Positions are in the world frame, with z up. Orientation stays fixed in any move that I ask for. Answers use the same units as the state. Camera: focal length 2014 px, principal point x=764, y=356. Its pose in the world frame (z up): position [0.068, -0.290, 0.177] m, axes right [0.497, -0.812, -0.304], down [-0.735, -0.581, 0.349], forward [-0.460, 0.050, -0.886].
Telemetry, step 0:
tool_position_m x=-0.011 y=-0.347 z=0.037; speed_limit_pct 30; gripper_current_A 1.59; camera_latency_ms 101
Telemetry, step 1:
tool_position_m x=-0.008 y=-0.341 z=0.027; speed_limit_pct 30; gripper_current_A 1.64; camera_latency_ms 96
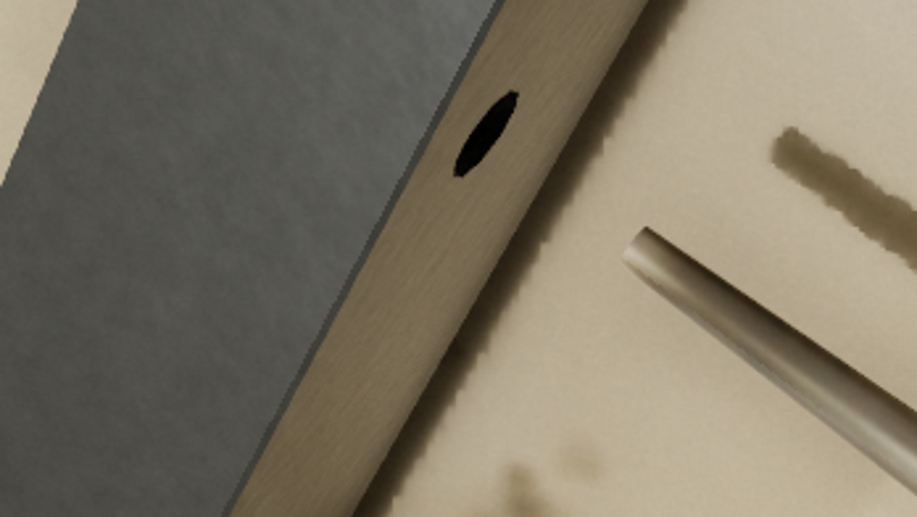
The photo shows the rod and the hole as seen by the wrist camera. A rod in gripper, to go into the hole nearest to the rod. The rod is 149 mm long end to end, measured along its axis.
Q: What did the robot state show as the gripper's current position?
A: x=-0.008 y=-0.341 z=0.027

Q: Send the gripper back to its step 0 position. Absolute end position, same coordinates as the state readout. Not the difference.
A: x=-0.011 y=-0.347 z=0.037

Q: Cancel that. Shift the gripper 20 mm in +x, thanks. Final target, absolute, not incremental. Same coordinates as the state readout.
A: x=0.012 y=-0.341 z=0.027
